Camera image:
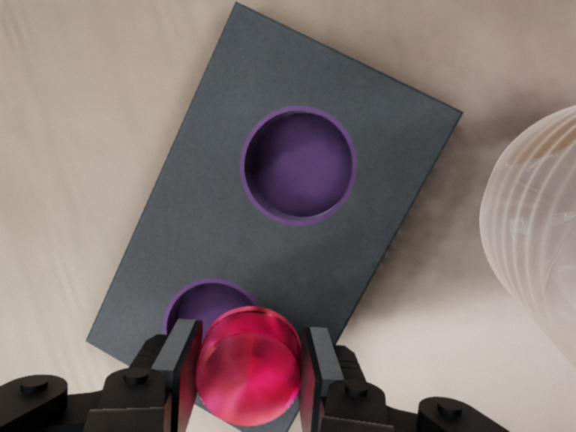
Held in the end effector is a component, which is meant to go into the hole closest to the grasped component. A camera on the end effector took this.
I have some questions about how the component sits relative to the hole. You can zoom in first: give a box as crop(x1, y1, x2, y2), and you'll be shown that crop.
crop(30, 82, 380, 432)
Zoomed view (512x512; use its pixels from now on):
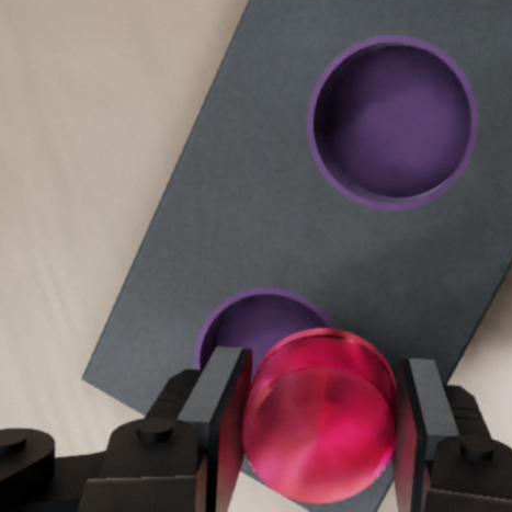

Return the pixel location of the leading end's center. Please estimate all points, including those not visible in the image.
(323, 395)

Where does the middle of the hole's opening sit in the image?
(270, 367)

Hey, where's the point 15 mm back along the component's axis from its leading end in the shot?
(319, 433)

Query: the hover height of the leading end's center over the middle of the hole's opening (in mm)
8.7 mm

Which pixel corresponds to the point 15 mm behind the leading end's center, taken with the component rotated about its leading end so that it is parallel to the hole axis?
(304, 425)

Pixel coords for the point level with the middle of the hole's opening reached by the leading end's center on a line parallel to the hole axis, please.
(333, 380)

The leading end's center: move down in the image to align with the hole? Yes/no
No

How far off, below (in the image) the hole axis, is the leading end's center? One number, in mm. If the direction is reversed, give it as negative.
2.2

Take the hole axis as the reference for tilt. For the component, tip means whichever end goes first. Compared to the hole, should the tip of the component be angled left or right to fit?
Right.

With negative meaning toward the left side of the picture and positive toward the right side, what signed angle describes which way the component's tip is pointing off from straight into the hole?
-11°

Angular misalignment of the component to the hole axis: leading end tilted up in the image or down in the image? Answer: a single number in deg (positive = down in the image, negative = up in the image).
-6

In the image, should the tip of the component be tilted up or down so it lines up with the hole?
down
